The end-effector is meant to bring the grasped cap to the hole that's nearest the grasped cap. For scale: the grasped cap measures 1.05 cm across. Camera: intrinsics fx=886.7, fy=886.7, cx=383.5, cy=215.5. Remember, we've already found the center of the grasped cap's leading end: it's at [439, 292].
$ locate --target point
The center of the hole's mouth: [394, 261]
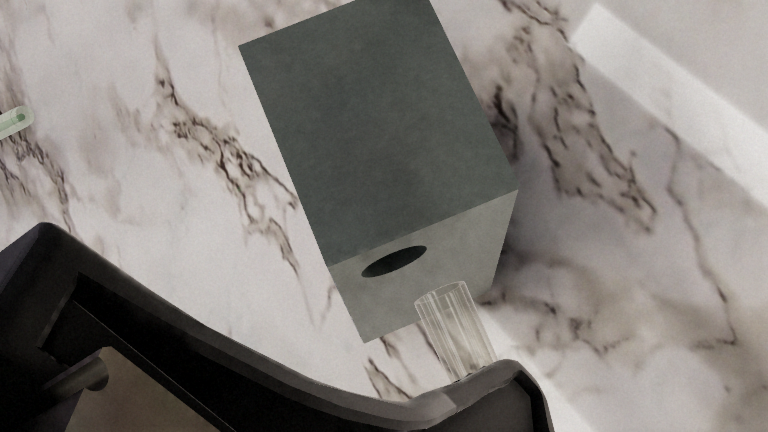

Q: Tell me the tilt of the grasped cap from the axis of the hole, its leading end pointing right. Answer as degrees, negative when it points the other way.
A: 0
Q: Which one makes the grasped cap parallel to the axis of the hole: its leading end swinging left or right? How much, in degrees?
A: 0°
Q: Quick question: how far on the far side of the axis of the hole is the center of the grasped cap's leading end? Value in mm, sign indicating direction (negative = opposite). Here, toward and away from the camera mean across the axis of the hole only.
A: -0.1
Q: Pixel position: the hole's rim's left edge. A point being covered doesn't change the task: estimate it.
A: [361, 275]
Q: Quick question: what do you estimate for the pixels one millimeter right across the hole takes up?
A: 5.2
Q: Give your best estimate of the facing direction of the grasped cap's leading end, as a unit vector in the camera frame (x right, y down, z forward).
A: [-0.39, -0.88, 0.27]
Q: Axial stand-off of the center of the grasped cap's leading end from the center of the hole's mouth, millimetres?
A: 9.1 mm
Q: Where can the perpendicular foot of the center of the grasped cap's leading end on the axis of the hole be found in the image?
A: [412, 304]
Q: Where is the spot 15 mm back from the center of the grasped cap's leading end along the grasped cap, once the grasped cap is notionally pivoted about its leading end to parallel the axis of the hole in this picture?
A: [471, 365]
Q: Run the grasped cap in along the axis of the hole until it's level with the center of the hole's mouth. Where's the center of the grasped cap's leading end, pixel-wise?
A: [420, 250]
